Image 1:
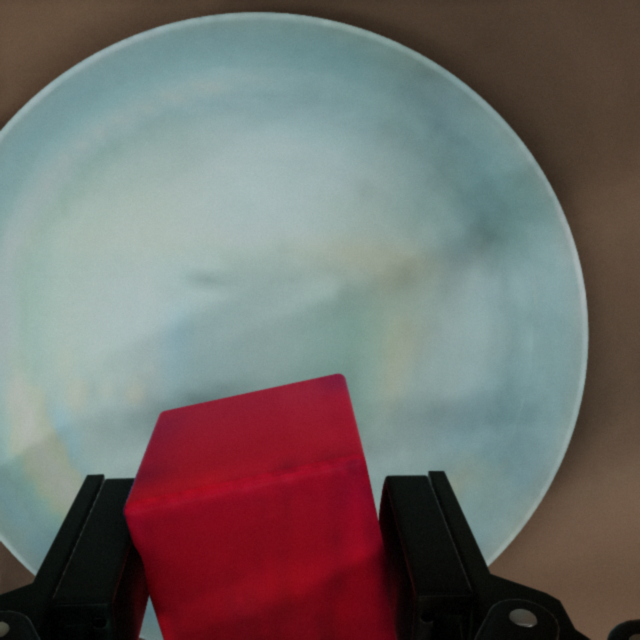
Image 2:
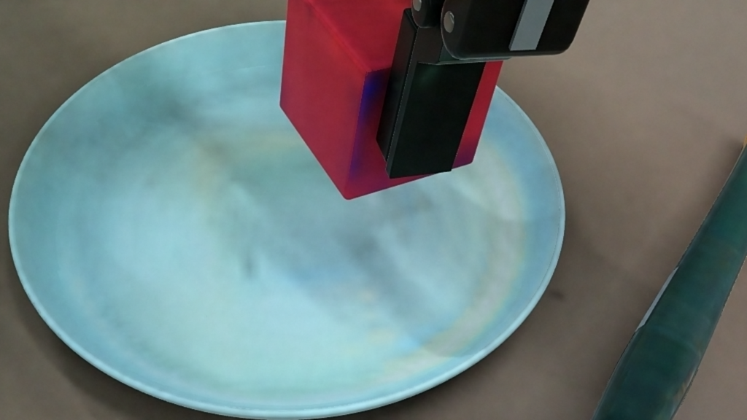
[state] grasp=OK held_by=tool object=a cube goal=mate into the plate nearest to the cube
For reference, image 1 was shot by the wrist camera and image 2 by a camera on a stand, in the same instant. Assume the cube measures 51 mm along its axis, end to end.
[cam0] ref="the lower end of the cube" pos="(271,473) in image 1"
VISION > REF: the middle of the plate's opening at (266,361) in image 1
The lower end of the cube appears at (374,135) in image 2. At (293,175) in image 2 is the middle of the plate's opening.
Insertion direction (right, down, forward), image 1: [-0.07, -0.18, 0.98]
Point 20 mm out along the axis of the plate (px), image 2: (292,130)
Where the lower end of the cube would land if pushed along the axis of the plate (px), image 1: (271,458)
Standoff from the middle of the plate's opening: 1.10 cm
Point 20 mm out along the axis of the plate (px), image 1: (267,380)

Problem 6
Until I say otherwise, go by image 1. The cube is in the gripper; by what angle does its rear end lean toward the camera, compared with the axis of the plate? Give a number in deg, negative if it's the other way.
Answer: -5
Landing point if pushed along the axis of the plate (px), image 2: (373,159)
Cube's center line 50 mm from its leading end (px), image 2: (398,8)

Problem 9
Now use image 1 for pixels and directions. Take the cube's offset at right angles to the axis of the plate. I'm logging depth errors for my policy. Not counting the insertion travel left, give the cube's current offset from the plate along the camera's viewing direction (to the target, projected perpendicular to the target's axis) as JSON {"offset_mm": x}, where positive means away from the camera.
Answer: {"offset_mm": 28.3}
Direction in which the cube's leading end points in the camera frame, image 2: [-0.14, 0.69, 0.71]
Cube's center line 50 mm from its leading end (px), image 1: (269,585)
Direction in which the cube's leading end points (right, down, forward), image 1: [-0.05, -0.27, 0.96]

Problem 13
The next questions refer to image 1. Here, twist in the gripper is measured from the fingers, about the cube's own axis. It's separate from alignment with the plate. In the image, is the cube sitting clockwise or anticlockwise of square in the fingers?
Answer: anticlockwise

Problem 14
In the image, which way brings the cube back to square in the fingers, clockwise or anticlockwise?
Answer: clockwise

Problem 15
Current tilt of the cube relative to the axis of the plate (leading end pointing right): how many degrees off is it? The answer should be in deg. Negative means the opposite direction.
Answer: 1
